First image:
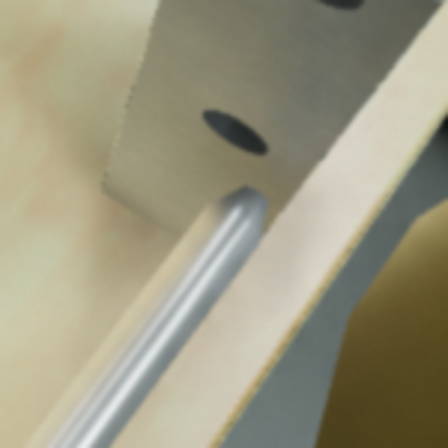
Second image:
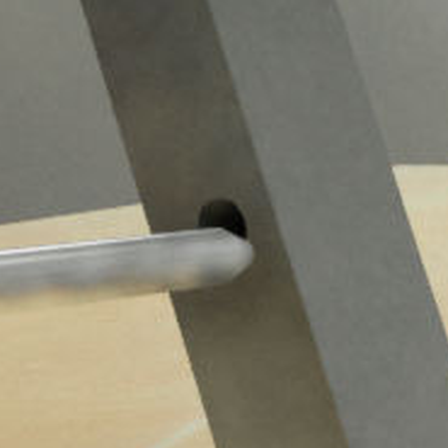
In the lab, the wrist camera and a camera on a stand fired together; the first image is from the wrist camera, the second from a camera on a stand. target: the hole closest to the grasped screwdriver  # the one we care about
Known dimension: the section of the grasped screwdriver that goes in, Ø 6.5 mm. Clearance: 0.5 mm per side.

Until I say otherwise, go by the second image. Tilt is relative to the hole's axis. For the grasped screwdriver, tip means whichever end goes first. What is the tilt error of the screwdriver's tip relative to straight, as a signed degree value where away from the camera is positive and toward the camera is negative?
-5°

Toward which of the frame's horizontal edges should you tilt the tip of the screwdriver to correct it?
Toward the top edge

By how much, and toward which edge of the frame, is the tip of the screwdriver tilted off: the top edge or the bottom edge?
4° toward the bottom edge

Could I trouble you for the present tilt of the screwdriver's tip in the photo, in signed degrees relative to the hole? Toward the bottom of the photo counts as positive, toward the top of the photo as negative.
+4°

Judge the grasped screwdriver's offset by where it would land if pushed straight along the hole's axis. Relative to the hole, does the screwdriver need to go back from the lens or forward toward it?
Back from the lens, 5 mm.

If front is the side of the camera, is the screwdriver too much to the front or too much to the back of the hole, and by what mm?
Too much to the front, 5 mm.

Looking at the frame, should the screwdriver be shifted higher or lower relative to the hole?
Higher

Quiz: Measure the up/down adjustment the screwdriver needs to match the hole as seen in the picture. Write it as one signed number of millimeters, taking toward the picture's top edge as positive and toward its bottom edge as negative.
+3 mm
